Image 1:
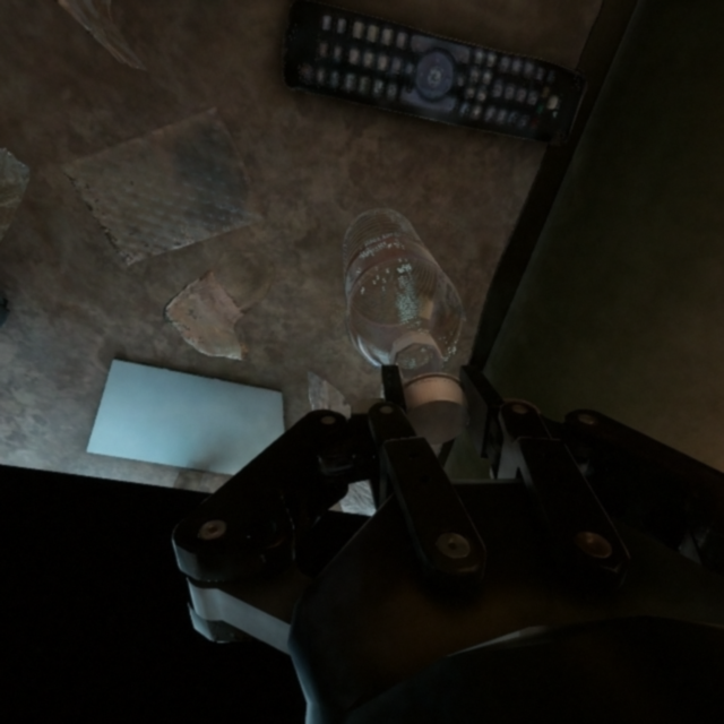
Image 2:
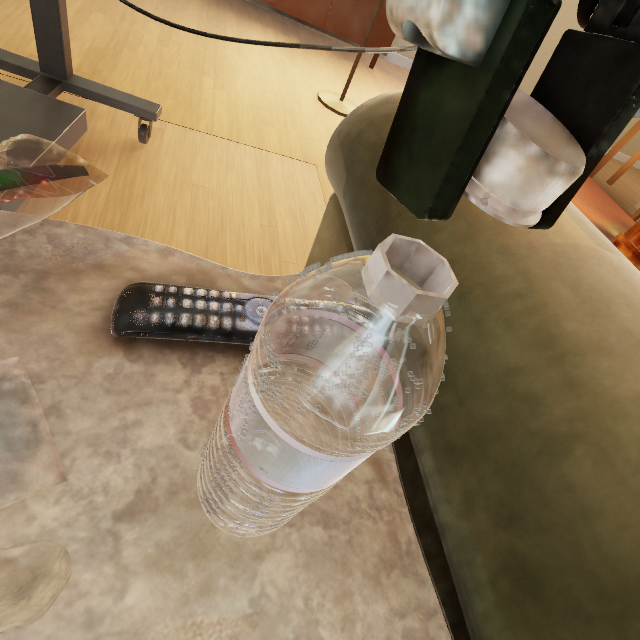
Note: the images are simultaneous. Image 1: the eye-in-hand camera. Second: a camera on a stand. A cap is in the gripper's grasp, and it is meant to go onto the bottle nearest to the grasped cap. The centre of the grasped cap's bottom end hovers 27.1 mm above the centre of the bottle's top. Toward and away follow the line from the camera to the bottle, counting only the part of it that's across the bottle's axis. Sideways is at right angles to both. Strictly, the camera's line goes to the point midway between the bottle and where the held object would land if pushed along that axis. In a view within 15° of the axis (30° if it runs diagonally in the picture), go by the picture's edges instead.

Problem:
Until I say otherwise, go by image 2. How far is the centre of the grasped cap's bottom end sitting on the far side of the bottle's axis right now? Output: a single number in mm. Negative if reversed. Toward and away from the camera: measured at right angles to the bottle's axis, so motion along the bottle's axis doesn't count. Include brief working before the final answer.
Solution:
Image 2: leading end at [485, 177], bottle at [418, 264]
Image 1: leading end at [429, 398], bottle at [417, 364]
Let g be the gap along the axis, d the offset away from image 2's camera, and s the offset to the right in image 2
s ≈ 0.0 mm
In image 2 it looks 23.8 mm out along the axis: 0.86 g + 0.5 d = 23.8
In image 1 it looks 0.6 mm across the axis (right is positive): 0.94 d + 0.34 s = 0.6
Solving: g = 27.3 mm, d = 0.6 mm
Final answer: 0.6

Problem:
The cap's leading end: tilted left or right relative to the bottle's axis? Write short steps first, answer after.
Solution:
Leading end at [485, 177]
10 mm back along its center line: [521, 139]
If it were straight, that would be at [517, 135]
The difference has a component of 5.6 px right
At about 4.91 px/mm, that's 5.6 / 4.91 = 1.1 mm
Its rear end leans asin(1.1 / 10) = 6° that way, so its leading end points left
Final answer: Left

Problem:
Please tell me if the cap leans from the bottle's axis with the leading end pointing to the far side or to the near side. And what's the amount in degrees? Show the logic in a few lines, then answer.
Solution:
If it were straight, the cap would be seen about 74° from end-on
It's seen about 70° from end-on
Its rear end leans 74 - 70 = 4° to the near side, so its leading end points to the far side
Final answer: Far side, 4 degrees
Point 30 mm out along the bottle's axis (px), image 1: [429, 404]
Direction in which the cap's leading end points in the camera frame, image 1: [-0.07, -0.64, 0.76]
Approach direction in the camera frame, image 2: [-0.36, 0.61, 0.70]
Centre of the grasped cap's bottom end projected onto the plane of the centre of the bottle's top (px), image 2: [419, 263]
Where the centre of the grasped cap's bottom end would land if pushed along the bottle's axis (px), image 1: [418, 363]
